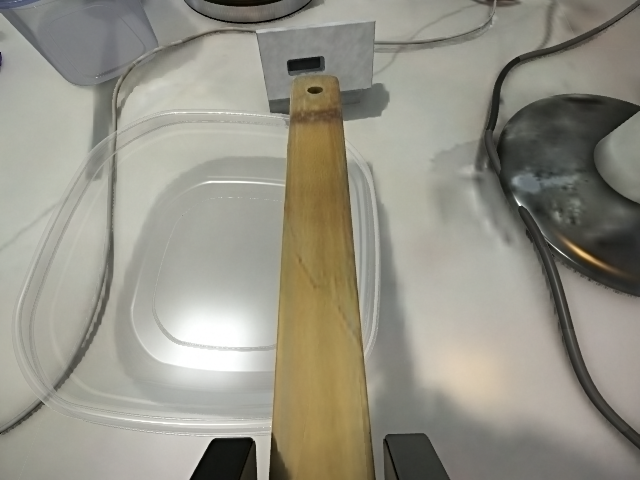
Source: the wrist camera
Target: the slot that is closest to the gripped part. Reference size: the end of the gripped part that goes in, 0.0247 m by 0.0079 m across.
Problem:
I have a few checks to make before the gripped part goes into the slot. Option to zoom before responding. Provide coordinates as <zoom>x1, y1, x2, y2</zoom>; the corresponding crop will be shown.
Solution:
<zoom>240, 20, 420, 200</zoom>
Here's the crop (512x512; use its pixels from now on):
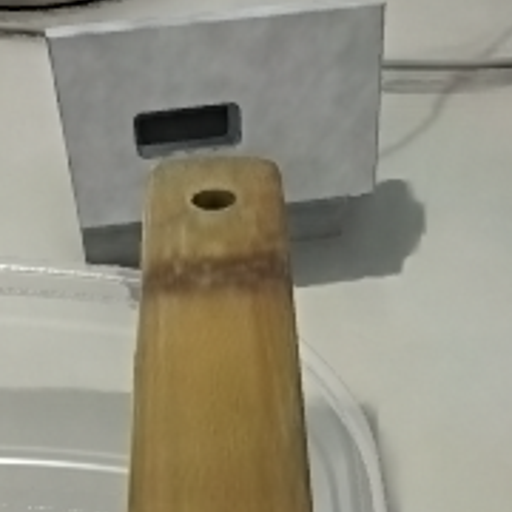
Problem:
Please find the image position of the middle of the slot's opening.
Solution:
(188, 131)
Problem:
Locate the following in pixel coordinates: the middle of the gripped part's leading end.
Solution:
(213, 173)
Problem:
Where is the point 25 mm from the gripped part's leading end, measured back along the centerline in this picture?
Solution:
(214, 239)
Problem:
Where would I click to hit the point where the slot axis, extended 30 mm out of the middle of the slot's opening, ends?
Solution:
(208, 156)
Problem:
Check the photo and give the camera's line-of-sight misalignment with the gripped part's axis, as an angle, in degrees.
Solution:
23°
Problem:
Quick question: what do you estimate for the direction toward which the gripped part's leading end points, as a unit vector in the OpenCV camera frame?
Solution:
[-0.02, -0.80, 0.60]
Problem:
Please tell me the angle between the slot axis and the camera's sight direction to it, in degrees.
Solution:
12°
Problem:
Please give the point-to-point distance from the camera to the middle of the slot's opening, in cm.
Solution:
23.0 cm
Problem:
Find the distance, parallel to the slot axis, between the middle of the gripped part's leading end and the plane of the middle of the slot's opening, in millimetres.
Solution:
Hard to tell from nearly end-on: about 40 to 64 mm. A look from the side would help.
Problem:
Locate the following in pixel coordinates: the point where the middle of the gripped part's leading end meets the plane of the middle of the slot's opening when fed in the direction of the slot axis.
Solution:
(173, 122)
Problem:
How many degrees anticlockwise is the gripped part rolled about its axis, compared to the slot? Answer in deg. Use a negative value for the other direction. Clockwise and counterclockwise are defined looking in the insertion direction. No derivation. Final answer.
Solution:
-1
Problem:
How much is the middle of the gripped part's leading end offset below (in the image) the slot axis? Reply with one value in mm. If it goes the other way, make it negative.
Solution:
-2.1
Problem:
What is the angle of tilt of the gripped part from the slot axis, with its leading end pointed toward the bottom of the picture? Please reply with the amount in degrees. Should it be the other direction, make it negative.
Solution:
-12
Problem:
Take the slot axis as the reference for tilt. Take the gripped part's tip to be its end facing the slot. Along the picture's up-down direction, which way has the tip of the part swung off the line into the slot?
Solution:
Upward
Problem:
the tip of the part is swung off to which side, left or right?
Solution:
right
